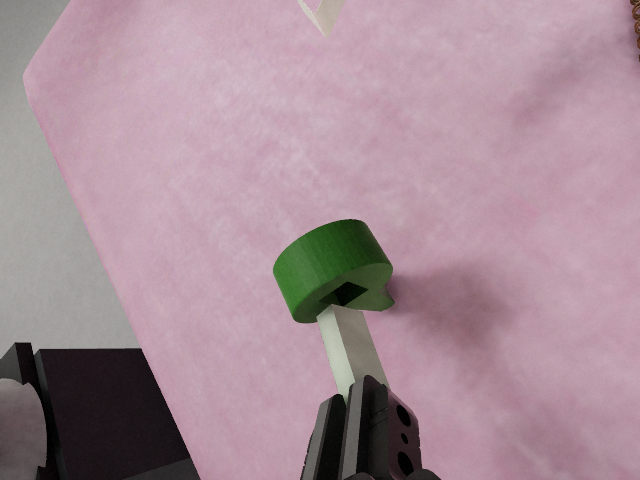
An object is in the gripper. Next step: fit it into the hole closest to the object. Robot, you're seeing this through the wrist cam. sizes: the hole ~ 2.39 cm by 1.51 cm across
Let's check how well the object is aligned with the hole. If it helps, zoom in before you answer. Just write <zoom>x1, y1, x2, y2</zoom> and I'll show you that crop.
<zoom>260, 260, 400, 400</zoom>
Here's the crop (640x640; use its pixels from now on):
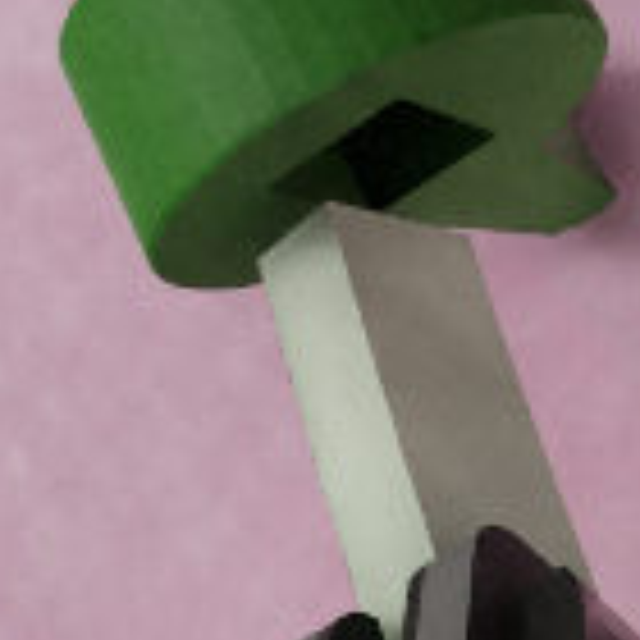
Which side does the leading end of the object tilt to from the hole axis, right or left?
Right
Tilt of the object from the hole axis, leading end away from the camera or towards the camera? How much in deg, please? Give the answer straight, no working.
12 degrees away
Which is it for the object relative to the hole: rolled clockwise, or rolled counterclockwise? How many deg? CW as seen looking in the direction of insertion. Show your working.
Across its leading end, its midline runs from (331,276) to (400,217)
Matched to the hole, that would run from (323,273) to (408,221)
So it's rolled about 14° counterclockwise
Answer: 14 degrees counterclockwise
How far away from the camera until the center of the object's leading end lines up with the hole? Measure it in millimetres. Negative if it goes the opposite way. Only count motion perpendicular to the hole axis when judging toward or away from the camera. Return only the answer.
-3.7
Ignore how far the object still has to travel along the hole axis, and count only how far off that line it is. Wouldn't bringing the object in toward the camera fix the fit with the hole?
Yes
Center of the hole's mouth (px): (386,161)
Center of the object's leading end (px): (365,247)
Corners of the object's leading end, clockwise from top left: (256,261), (326,200), (468,234), (400,290)
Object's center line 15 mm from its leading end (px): (418,393)
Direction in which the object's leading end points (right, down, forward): [-0.28, -0.72, 0.63]
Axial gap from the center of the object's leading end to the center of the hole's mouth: 5.2 mm
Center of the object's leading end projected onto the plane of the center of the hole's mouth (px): (340,199)
